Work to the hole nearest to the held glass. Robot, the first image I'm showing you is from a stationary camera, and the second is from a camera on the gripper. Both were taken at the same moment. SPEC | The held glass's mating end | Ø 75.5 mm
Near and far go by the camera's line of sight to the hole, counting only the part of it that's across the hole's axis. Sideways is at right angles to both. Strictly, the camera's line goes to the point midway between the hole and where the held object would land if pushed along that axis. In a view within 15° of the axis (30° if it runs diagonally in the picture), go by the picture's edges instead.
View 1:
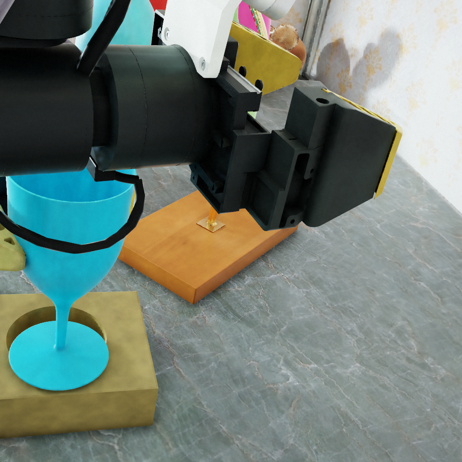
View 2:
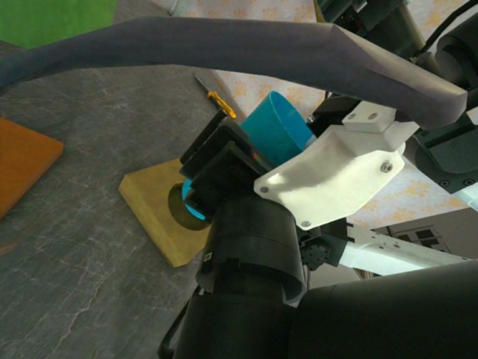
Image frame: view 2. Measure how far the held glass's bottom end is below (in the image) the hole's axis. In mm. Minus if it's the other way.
-0.1
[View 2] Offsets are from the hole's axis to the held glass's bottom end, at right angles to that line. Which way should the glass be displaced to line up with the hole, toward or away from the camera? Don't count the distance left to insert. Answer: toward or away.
toward
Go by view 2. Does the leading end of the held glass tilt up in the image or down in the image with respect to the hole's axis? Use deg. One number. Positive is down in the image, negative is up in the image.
1
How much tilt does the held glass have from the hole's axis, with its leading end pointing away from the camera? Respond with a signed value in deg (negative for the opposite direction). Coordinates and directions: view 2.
0
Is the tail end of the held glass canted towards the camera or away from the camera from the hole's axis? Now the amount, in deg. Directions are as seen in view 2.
0°
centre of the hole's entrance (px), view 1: (57, 337)
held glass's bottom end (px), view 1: (59, 354)
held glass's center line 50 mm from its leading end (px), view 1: (62, 305)
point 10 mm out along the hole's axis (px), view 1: (57, 328)
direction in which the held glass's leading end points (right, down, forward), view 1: [-0.18, 0.82, 0.54]
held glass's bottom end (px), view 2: (205, 196)
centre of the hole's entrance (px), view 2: (195, 203)
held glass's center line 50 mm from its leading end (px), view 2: (224, 181)
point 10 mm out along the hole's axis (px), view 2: (198, 200)
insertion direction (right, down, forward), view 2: [-0.66, 0.44, 0.61]
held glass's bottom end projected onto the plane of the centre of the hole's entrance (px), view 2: (204, 196)
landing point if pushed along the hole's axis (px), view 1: (59, 356)
